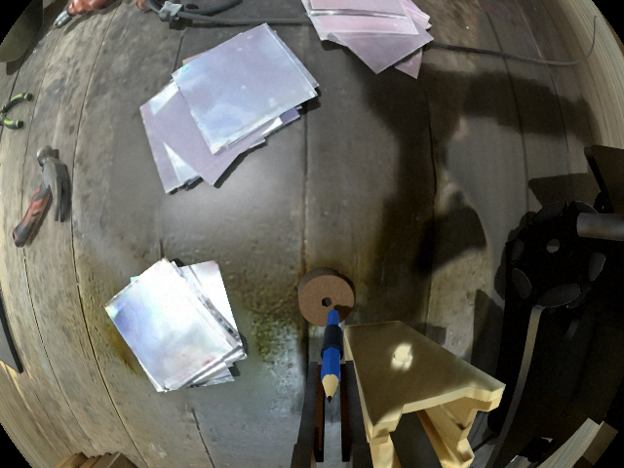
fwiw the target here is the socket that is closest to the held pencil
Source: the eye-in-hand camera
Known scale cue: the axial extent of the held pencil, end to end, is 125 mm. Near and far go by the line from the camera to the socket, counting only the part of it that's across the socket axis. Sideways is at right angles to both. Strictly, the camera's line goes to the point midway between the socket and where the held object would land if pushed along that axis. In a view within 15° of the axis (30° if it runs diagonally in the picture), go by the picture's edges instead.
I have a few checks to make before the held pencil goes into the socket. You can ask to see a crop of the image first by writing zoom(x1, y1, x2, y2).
zoom(280, 260, 380, 360)
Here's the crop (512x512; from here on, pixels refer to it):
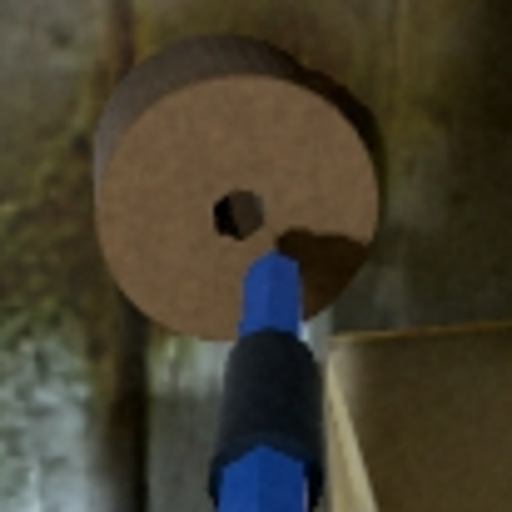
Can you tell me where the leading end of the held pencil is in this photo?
(273, 278)
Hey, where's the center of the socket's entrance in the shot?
(239, 214)
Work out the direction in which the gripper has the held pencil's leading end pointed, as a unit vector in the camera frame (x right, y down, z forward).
[0.09, 0.05, 0.99]
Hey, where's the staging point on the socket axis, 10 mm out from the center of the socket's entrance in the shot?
(247, 233)
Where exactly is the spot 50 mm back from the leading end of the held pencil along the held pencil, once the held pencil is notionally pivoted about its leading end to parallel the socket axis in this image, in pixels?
(333, 426)
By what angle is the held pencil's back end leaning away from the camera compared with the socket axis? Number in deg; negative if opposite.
-9.8
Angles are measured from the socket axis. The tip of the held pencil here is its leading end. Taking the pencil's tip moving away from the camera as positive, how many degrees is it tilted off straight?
9.8°
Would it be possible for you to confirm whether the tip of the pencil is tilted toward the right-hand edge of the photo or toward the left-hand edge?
It is tilted toward the right-hand edge.
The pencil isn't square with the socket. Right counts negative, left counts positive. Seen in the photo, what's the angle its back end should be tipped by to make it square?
-6.2°
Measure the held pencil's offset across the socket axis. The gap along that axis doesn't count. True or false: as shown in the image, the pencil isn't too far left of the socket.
True
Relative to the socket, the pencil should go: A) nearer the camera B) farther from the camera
A
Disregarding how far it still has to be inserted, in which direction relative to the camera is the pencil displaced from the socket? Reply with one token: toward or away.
away
